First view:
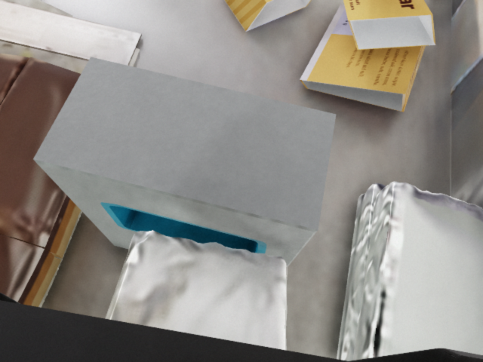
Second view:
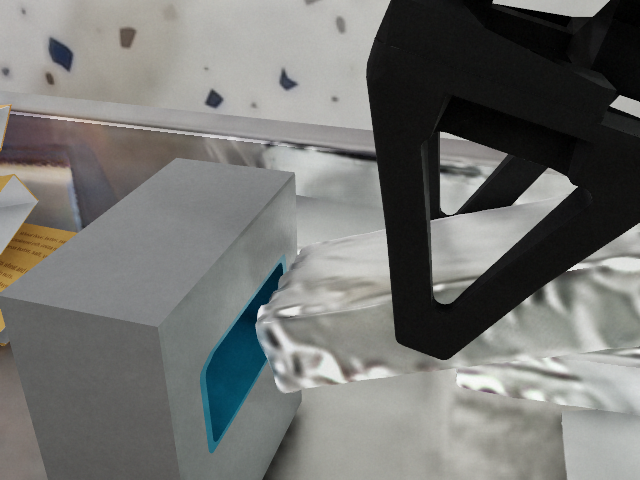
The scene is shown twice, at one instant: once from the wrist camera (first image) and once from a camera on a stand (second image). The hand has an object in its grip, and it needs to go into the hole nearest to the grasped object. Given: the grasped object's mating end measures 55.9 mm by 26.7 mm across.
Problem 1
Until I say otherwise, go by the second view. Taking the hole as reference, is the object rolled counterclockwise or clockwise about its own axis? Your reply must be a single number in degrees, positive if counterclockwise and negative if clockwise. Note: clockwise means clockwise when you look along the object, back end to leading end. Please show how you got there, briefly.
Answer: Across its leading end, its midline runs from [275, 278] to [297, 346]
Matched to the hole, that would run from [274, 280] to [298, 344]
So it's rolled about 6° clockwise
Final answer: -6
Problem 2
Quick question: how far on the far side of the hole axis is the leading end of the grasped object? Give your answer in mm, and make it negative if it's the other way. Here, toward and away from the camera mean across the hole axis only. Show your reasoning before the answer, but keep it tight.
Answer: The second view: leading end at [286, 313], hole at [251, 345]
The first view: leading end at [209, 255], hole at [185, 234]
Let g be the gap along the axis, d the offset away from the second view's camera, and s the offset downward in the second view
s ≈ -11.6 mm
In the second view it looks 8.9 mm out along the axis: 0.94 g + 0.34 d + 0.01 s = 8.9
In the first view it looks 11.1 mm across the axis (right is positive): 0.87 d - 0.49 s = 11.1
Solving: g = 7.3 mm, d = 6.2 mm
Final answer: 6.2
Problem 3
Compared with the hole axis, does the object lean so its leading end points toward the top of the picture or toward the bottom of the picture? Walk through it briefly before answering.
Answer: Leading end at [286, 313]
50 mm back along its center line: [443, 288]
If it were straight, that would be at [445, 342]
The difference has a component of 51.8 px toward the top of the picture
At about 3.41 px/mm, that's 51.8 / 3.41 = 15.2 mm
Its back end leans asin(15.2 / 50) = 18° that way, so its leading end points toward the bottom of the picture
Final answer: down
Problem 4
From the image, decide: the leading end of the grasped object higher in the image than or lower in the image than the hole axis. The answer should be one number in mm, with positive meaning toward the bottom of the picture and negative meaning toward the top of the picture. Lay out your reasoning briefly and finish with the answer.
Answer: Leading end at [286, 313], hole at [251, 345]
Gap along the axis ≈ 7.3 mm
Pushed straight in, it lands at [265, 309]
Its miss has a component of 37.6 px toward the top of the picture
Scale that way ≈ 3.24 px/mm
Offset = 37.6 / 3.24 = 11.6 mm
Final answer: -11.6
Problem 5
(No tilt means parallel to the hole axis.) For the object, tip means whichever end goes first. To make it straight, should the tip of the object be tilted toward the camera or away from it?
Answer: The tip should be tilted 6° toward the camera.
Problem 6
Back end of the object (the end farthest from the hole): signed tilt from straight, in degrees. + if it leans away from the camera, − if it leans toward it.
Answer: -6°
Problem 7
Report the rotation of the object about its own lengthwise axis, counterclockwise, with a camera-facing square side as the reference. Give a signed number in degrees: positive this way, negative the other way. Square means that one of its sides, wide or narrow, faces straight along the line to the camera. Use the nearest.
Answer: 24
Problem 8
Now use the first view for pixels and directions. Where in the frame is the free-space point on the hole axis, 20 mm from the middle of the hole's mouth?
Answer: [170, 283]
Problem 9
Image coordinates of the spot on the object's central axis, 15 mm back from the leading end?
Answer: [203, 292]
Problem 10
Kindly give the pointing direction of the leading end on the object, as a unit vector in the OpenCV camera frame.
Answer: [0.10, -0.73, 0.68]
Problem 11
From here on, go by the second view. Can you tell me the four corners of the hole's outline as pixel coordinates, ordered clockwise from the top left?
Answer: [282, 257], [285, 329], [213, 447], [204, 365]
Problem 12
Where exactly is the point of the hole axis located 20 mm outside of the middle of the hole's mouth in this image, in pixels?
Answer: [312, 357]
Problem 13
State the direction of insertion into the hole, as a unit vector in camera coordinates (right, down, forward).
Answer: [-0.95, -0.14, 0.27]
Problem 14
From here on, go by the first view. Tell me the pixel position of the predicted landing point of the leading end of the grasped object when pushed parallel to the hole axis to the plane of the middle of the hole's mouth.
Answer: [214, 237]
